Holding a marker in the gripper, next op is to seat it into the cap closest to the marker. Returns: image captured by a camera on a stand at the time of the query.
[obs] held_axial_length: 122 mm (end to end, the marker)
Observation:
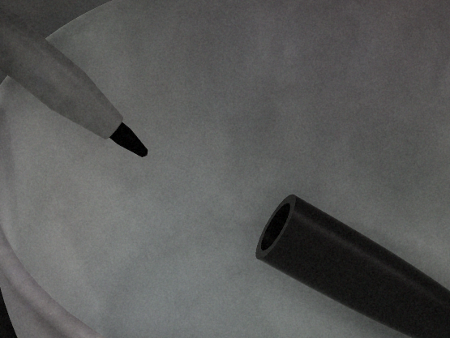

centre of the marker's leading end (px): (147, 155)
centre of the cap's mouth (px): (275, 226)
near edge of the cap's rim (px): (281, 230)
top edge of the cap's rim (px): (288, 203)
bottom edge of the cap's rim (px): (262, 250)
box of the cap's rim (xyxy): [261, 203, 290, 250]
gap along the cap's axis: 26.8 mm
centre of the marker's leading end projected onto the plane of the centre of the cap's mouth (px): (282, 231)
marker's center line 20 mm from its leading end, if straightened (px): (42, 96)
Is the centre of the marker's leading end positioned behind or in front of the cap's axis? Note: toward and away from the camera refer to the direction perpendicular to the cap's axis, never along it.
in front
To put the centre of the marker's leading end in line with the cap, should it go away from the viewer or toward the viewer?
away
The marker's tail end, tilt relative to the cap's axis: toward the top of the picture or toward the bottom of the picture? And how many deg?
9.8 deg up
